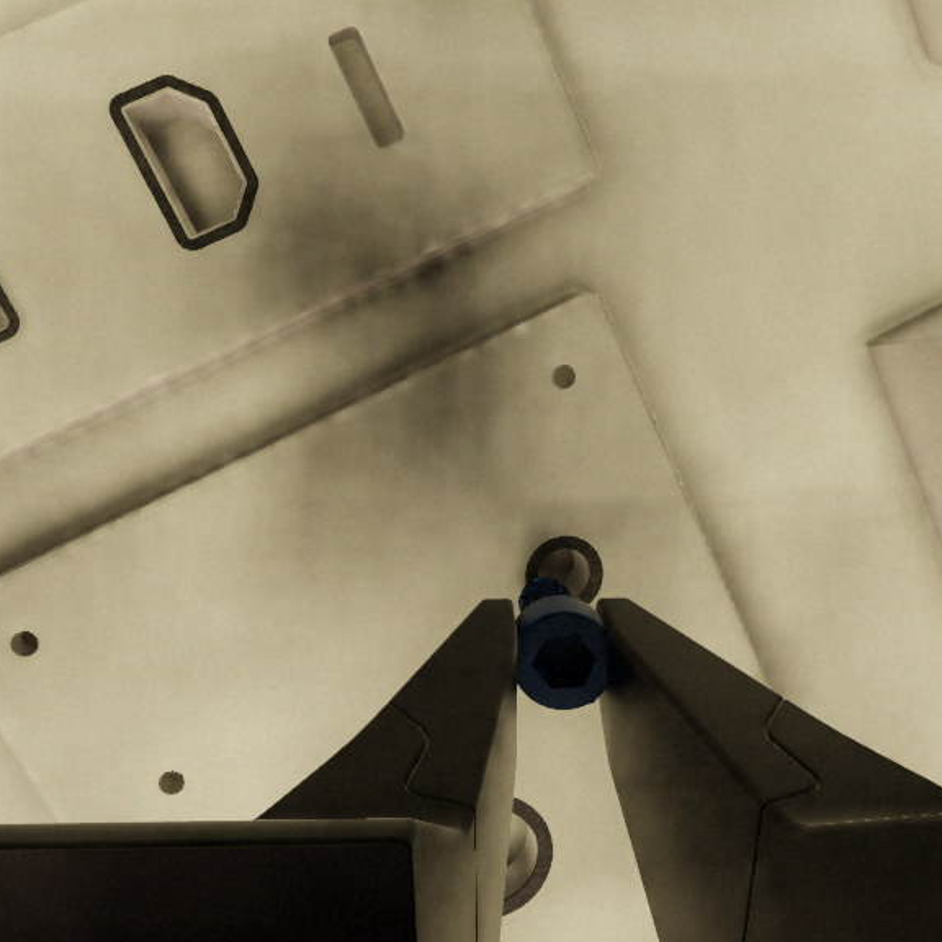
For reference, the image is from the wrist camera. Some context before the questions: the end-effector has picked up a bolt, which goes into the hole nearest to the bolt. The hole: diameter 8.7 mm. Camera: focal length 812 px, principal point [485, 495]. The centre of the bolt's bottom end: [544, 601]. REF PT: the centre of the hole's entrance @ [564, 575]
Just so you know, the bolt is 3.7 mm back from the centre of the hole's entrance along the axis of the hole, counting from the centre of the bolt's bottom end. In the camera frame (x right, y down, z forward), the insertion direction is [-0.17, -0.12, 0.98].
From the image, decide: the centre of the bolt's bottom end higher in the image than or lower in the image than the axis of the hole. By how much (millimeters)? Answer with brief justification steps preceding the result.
Leading end at [544, 601], hole at [564, 575]
Gap along the axis ≈ 3.7 mm
Pushed straight in, it lands at [539, 596]
Its miss has a component of 19.7 px down in the image
Scale that way ≈ 6.03 px/mm
Offset = 19.7 / 6.03 = 3.3 mm
Answer: 3.3 mm lower
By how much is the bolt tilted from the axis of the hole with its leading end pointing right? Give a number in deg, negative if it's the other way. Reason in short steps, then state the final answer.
Leading end at [544, 601]
20 mm back along its center line: [556, 639]
If it were straight, that would be at [580, 639]
The difference has a component of 23.5 px left
At about 7.28 px/mm, that's 23.5 / 7.28 = 3.2 mm
Its back end leans asin(3.2 / 20) = 9° that way, so its leading end points right
Answer: 9
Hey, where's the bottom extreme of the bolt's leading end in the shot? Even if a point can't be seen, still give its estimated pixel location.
[544, 627]
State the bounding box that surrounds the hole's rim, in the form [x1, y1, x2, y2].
[537, 548, 590, 601]
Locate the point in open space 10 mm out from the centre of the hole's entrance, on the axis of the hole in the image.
[581, 589]
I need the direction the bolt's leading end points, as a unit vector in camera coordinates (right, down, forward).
[0.00, -0.12, 0.99]
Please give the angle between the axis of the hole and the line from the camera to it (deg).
20
